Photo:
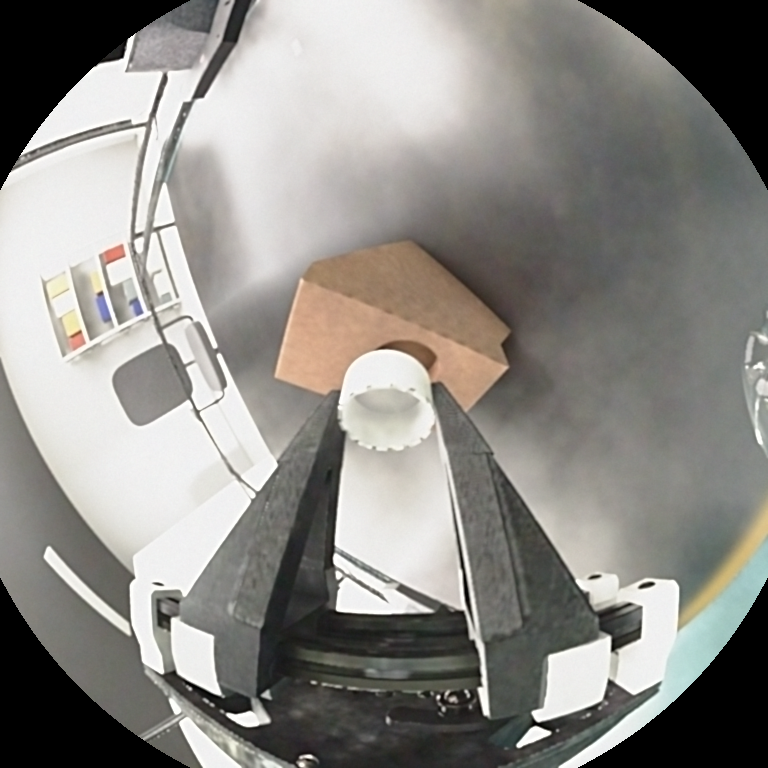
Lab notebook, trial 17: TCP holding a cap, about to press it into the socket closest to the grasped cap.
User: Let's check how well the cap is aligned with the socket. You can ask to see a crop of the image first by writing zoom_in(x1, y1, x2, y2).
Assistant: zoom_in(240, 260, 480, 500)
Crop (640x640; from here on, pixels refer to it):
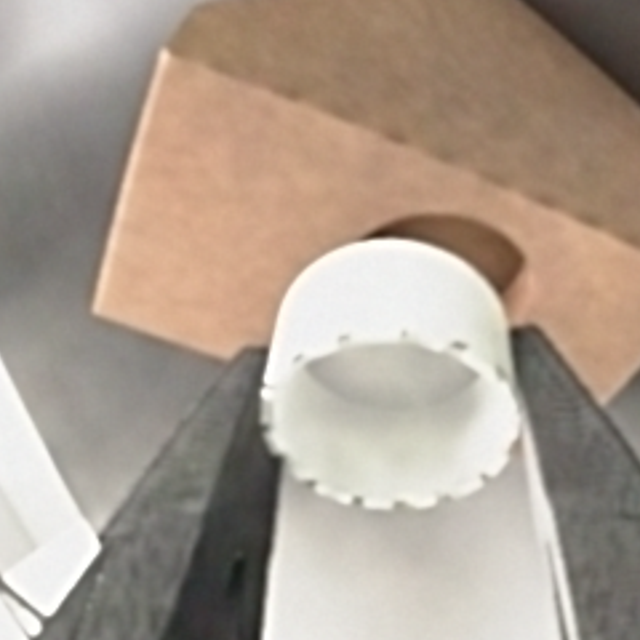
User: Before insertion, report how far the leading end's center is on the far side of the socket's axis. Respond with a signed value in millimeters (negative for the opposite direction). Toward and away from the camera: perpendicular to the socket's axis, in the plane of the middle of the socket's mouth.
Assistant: -10
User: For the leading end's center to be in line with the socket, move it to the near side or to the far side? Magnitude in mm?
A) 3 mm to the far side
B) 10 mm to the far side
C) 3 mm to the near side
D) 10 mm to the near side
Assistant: B
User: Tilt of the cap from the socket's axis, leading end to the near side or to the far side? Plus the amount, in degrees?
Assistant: 4° to the far side
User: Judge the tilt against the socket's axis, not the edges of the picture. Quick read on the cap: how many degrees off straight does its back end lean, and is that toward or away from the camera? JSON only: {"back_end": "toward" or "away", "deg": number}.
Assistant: {"back_end": "toward", "deg": 4}
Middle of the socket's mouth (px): (436, 291)
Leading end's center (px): (394, 329)
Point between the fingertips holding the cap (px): (389, 342)
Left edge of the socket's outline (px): (339, 288)
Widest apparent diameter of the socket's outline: 194 px
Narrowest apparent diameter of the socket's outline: 146 px
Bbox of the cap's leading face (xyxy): [284, 237, 504, 405]
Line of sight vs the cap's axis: 40°
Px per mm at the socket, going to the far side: 4.7
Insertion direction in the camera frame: [0.05, -0.69, 0.72]
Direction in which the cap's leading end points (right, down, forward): [0.04, -0.65, 0.76]
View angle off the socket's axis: 41°
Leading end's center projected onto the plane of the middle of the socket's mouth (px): (400, 241)
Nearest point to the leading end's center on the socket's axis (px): (435, 381)
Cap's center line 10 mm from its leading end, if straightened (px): (390, 384)
